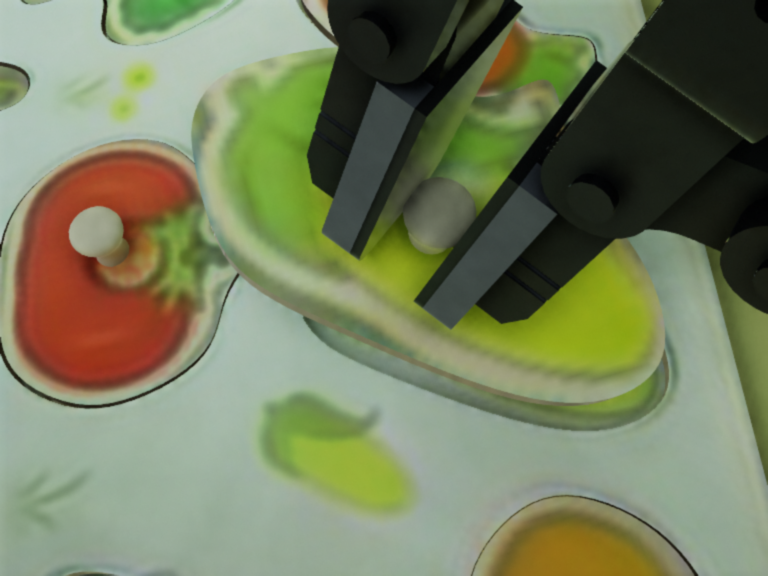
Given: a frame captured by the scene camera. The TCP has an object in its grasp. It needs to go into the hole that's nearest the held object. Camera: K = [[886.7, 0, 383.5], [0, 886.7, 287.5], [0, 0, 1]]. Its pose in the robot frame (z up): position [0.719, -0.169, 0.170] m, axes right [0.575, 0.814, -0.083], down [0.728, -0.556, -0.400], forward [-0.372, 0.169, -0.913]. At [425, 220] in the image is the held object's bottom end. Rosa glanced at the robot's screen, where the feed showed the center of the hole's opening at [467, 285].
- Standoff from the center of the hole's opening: 36 mm
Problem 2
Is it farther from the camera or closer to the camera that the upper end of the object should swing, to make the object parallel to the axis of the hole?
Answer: Farther
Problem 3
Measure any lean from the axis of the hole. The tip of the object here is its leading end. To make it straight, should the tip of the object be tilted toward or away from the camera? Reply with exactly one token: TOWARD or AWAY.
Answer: TOWARD
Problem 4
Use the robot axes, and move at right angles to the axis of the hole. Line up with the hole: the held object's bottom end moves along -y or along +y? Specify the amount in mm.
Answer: +y, 8 mm
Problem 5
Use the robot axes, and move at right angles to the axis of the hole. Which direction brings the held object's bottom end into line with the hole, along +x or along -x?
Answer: +x
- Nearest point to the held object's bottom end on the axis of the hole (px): [467, 197]
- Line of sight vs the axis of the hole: 24 degrees
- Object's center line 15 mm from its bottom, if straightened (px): [421, 172]
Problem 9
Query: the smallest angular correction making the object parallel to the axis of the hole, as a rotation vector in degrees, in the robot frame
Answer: [3, -13, 0]
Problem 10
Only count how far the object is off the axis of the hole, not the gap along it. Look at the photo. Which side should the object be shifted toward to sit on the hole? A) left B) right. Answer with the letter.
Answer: B
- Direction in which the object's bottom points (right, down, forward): [-0.09, 0.25, 0.96]
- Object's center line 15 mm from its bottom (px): [439, 186]
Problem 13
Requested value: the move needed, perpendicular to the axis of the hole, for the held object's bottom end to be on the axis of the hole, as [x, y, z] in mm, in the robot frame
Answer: [0.7, 7.9, 0.0]
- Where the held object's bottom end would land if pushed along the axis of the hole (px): [433, 305]
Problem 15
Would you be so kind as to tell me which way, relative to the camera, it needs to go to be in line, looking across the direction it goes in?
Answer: Away from the camera
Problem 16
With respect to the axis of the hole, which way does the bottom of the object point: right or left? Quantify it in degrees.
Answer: Left, 10 degrees
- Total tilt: 13 degrees
